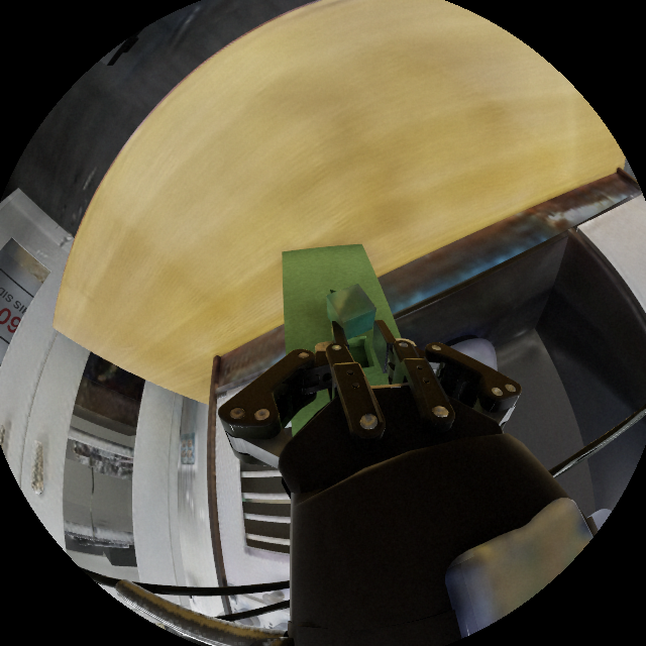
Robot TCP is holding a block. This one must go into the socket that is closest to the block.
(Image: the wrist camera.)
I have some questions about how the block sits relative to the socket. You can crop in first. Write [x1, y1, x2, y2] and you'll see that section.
[300, 260, 440, 400]
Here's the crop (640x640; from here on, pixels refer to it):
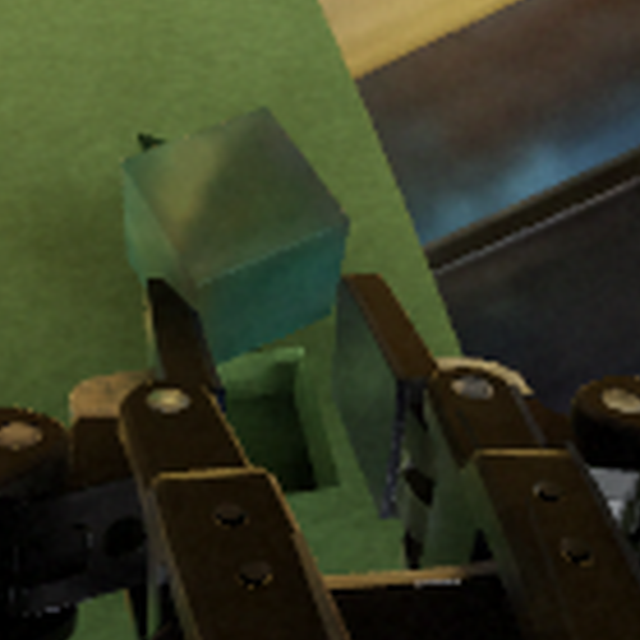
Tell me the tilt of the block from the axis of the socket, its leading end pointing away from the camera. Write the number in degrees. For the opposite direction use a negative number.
2.8
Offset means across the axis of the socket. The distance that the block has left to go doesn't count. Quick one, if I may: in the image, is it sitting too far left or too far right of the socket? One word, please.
left
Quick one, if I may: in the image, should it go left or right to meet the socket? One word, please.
right
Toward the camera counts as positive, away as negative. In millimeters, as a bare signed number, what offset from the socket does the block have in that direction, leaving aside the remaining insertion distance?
-16
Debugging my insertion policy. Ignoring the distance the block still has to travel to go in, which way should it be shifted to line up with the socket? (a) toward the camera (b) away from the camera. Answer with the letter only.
a
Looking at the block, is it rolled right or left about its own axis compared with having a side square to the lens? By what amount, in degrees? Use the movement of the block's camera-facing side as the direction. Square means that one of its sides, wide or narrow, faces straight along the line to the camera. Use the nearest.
right, 30.8°
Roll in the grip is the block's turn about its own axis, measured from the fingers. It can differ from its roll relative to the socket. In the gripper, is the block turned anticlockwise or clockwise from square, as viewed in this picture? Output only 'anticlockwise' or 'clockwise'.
anticlockwise
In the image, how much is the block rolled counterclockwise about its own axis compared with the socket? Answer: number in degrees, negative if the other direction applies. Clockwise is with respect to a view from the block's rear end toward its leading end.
16.4
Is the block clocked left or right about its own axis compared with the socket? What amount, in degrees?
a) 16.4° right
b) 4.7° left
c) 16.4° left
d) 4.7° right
a
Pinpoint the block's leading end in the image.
(228, 286)
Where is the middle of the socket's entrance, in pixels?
(242, 425)
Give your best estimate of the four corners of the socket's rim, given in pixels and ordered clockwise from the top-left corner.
(148, 367), (302, 346), (341, 485), (174, 512)
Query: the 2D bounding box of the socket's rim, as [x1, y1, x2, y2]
[148, 346, 341, 512]
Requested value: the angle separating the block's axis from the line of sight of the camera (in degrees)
34.2°
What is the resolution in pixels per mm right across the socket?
5.9
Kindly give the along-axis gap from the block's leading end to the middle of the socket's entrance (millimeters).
16 mm
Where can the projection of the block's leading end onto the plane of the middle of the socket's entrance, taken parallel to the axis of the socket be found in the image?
(222, 342)
